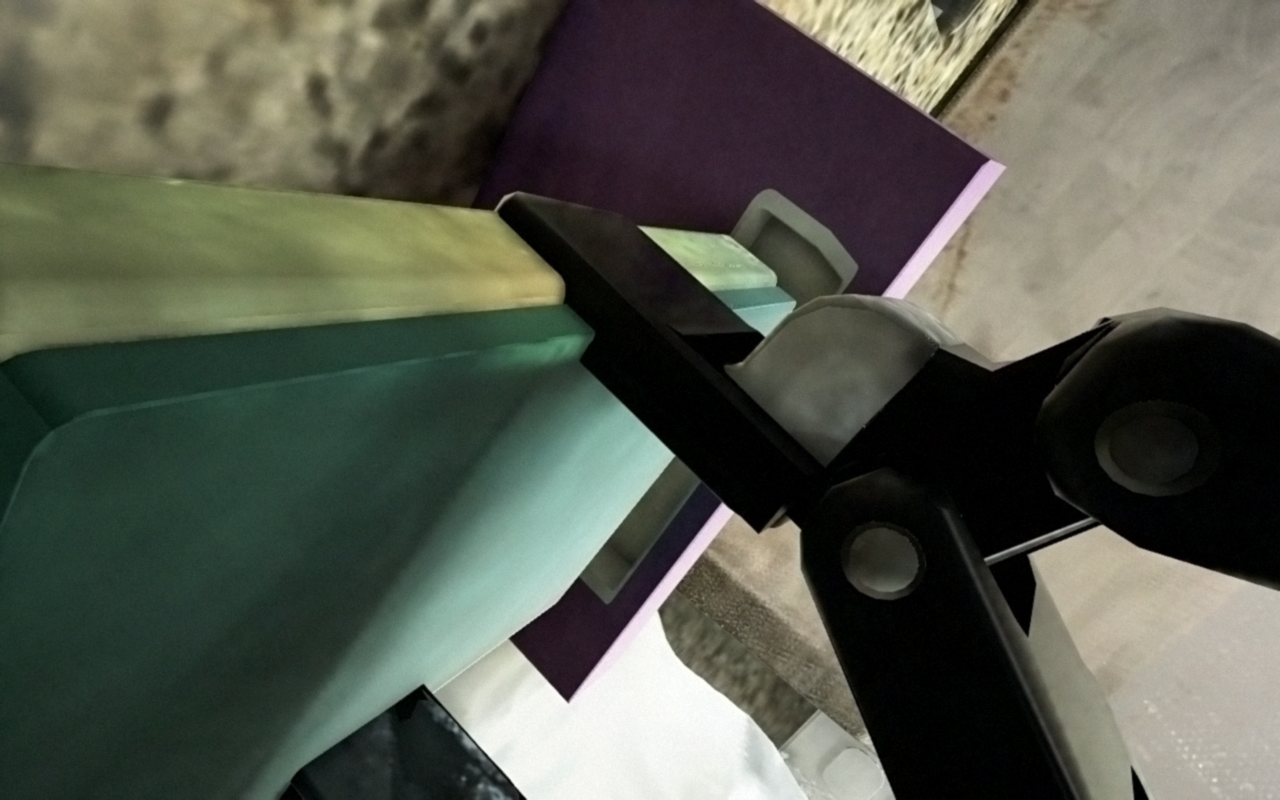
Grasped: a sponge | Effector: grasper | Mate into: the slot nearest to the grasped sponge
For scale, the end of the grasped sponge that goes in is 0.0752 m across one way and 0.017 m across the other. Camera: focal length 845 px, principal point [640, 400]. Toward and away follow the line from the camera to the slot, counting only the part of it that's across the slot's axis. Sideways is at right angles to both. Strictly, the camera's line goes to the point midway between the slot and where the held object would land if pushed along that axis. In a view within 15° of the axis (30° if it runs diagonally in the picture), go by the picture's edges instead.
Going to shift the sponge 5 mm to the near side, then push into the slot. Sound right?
Not yet. Tilt the sponge's rear end 7° to the far side, pivoting on its leading end. Then make that move, and push it straight in.
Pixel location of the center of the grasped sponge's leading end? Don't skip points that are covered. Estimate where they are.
[635, 433]
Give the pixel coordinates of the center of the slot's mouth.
[678, 415]
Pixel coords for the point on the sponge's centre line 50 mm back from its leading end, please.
[468, 505]
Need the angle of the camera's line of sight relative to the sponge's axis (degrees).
27°
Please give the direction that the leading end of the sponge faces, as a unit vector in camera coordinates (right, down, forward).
[0.41, -0.14, 0.90]
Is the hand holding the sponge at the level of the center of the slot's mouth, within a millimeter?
No
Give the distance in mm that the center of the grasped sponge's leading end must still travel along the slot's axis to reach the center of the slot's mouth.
7 mm
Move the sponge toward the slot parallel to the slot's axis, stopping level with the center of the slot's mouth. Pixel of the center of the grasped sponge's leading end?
[654, 425]
